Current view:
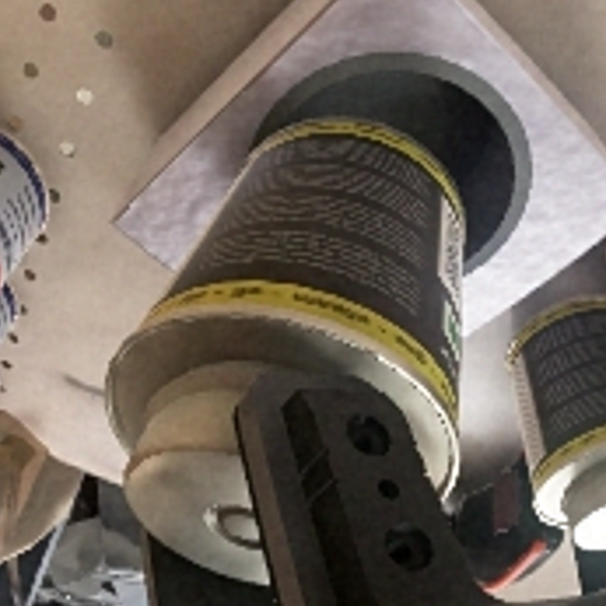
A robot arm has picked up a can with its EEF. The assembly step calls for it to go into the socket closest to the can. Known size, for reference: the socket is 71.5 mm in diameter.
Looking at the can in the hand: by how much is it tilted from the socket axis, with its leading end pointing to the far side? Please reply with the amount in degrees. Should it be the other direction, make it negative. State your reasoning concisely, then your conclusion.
Leading end at [345, 226]
50 mm back along its center line: [307, 346]
If it were straight, that would be at [339, 358]
The difference has a component of 10.2 px to the near side
At about 3.2 px/mm, that's 10.2 / 3.2 = 3.2 mm
Its rear end leans asin(3.2 / 50) = 4° that way, so its leading end points to the far side
So: 4
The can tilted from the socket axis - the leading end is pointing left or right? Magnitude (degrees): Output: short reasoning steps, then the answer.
Leading end at [345, 226]
50 mm back along its center line: [307, 346]
If it were straight, that would be at [339, 358]
The difference has a component of 31.1 px left
At about 4.72 px/mm, that's 31.1 / 4.72 = 6.6 mm
Its rear end leans asin(6.6 / 50) = 8° that way, so its leading end points right
So: right, 8°
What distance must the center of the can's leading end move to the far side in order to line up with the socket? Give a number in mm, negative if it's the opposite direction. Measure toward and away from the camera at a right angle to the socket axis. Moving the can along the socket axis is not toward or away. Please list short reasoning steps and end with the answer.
Leading end at [345, 226], socket at [390, 188]
Gap along the axis ≈ 9.4 mm
Pushed straight in, it lands at [346, 207]
Its miss has a component of 17.6 px to the far side
Scale that way ≈ 2.95 px/mm
Offset = 17.6 / 2.95 = 6.0 mm
So: -6.0
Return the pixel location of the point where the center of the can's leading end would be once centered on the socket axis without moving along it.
[391, 207]
